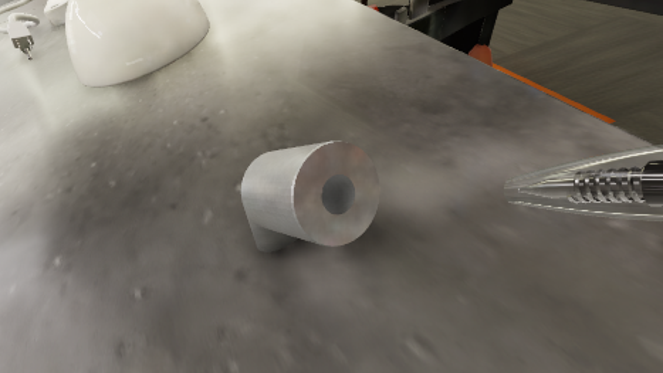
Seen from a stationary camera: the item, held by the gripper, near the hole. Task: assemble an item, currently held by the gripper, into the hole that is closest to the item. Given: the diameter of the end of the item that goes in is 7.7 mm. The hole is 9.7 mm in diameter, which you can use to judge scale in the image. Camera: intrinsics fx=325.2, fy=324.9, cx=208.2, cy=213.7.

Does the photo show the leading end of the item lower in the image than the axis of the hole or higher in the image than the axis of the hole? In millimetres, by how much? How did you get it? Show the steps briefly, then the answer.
Leading end at (511, 190), hole at (338, 194)
Gap along the axis ≈ 35.1 mm
Pushed straight in, it lands at (335, 185)
Its miss has a component of 9.0 px up in the image
Scale that way ≈ 4.22 px/mm
Offset = 9.0 / 4.22 = 2.1 mm
Answer: higher, 2.1 mm
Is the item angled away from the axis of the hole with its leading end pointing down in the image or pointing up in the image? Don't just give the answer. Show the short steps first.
Leading end at (511, 190)
10 mm back along its center line: (627, 184)
If it were straight, that would be at (623, 193)
The difference has a component of 8.8 px up in the image
At about 9.56 px/mm, that's 8.8 / 9.56 = 0.9 mm
Its back end leans asin(0.9 / 10) = 5° that way, so its leading end points down in the image
Answer: down
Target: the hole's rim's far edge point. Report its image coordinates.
(355, 195)
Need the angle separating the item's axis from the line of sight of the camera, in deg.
64°
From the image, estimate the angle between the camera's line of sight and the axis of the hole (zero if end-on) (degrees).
40°
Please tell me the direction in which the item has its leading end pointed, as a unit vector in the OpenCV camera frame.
[-0.36, -0.01, 0.93]
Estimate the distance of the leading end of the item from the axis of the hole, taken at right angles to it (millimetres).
2.5 mm
